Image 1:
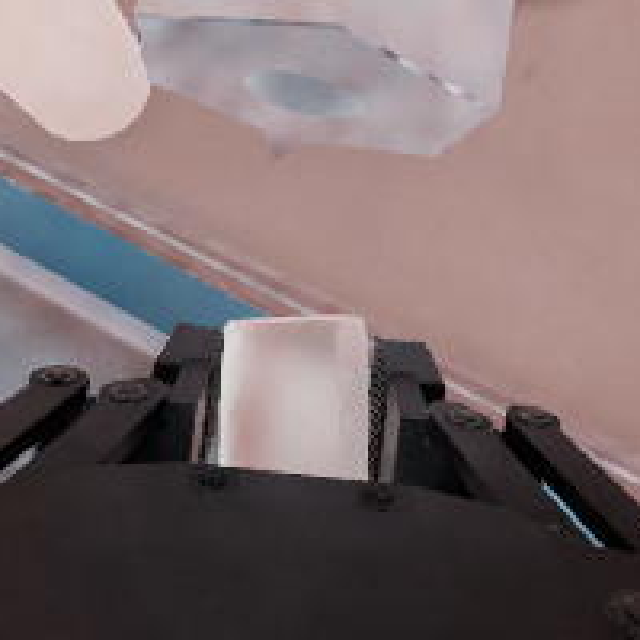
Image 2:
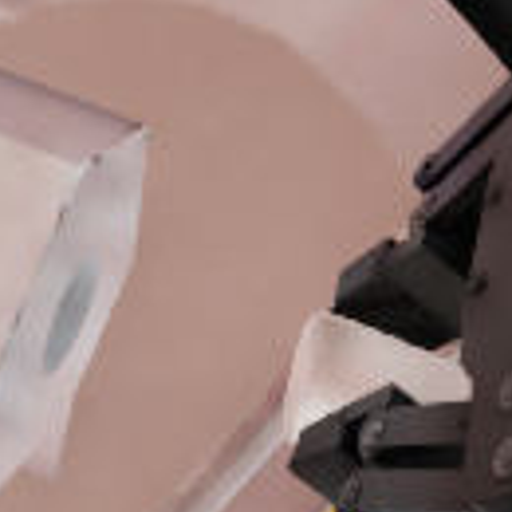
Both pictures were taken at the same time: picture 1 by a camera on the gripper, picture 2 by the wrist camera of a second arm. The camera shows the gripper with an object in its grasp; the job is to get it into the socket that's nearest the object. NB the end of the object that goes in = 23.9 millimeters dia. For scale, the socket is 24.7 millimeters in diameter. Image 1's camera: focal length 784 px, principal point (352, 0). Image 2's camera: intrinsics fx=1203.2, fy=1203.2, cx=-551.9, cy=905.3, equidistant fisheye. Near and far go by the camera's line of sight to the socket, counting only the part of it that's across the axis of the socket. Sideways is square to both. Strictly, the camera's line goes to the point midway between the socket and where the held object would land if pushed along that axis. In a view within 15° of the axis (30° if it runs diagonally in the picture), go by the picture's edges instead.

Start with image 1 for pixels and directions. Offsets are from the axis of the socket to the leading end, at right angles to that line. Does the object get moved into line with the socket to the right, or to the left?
left

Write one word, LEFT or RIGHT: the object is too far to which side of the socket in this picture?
RIGHT

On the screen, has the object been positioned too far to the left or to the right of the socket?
It has been positioned too far to the right.

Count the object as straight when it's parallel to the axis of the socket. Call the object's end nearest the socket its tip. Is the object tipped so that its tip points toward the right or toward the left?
Its tip points toward the left.

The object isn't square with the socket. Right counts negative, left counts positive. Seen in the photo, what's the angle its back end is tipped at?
-14°

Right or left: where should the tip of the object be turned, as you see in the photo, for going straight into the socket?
right

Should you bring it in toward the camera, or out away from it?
Out away from it

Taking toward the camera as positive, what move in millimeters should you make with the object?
-6.2 mm

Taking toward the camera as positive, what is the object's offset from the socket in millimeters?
6.2 mm

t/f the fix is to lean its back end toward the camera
true
